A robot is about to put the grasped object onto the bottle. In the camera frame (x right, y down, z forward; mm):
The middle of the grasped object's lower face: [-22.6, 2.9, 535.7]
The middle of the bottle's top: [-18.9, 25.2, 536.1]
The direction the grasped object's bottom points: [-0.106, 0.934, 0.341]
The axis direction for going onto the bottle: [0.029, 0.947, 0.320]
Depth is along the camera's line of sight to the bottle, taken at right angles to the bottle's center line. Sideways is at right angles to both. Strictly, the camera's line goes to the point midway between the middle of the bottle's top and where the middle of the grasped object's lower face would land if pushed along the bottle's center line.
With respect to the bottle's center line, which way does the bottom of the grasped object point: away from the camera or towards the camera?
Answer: away
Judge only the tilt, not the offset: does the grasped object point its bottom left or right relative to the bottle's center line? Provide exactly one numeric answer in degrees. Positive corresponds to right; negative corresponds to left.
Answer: -8
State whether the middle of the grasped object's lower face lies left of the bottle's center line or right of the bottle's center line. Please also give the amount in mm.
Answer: left, 2.7 mm
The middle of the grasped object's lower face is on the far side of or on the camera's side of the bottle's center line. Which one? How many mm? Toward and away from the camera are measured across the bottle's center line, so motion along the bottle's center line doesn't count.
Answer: far side, 6.9 mm
